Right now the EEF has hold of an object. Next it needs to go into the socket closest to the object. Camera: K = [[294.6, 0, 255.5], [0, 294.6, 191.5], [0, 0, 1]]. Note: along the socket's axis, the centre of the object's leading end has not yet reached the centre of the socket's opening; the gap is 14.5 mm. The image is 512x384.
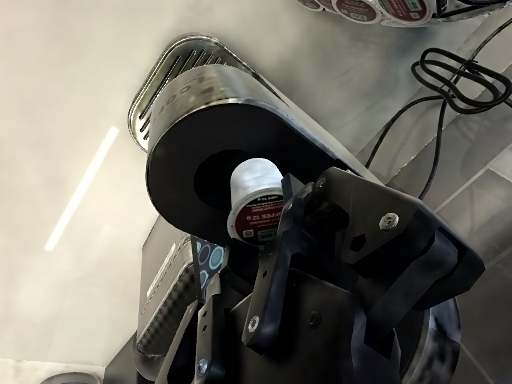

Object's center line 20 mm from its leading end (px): (260, 195)
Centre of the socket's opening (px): (230, 181)
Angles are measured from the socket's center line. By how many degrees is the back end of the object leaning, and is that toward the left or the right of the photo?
3.5°, toward the left.
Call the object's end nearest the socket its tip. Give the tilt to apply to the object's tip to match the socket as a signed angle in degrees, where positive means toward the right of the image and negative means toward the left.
-3.5°
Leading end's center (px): (254, 178)
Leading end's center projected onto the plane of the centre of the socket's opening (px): (250, 168)
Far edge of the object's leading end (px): (260, 196)
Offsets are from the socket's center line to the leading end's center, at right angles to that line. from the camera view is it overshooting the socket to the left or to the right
to the right
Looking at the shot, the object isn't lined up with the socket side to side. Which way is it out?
Right
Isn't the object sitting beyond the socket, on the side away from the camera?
No
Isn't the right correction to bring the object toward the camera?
No
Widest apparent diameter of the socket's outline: 73 px
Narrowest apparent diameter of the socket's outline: 59 px
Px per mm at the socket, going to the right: 1.3
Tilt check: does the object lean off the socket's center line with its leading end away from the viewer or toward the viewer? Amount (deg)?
Toward, 1.1 deg
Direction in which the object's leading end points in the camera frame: [-0.19, -0.61, 0.77]
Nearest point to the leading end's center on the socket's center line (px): (233, 192)
